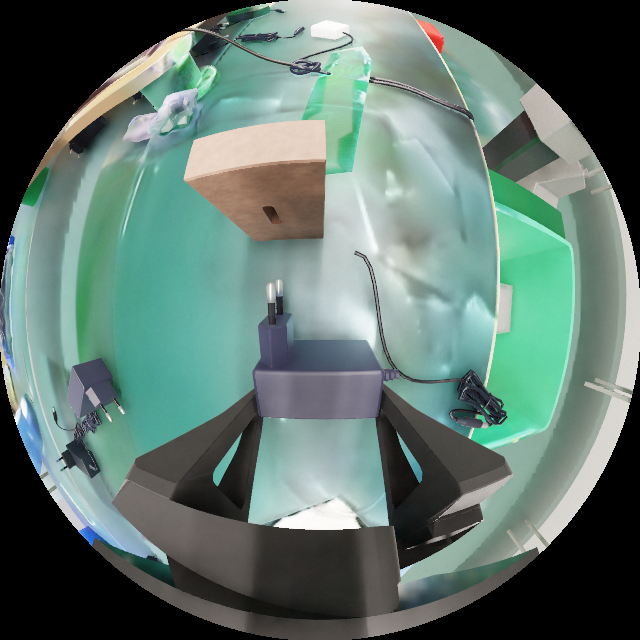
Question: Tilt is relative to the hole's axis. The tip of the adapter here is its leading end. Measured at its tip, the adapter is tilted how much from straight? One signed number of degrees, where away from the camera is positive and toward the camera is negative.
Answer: -9.9°

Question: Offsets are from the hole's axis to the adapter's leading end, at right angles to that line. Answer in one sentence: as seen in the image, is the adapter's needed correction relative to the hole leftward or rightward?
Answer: Its needed correction is leftward.

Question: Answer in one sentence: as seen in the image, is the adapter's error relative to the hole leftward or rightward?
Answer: Its error is rightward.

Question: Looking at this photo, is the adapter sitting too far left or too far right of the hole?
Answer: It's sitting too far right.

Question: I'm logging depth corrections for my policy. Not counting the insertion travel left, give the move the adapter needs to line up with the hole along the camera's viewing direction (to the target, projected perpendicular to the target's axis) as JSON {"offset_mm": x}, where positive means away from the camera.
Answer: {"offset_mm": -5}

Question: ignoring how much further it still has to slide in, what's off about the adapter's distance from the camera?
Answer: it's too far

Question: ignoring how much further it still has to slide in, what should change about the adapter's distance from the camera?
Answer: make it closer

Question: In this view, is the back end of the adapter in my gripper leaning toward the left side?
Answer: No
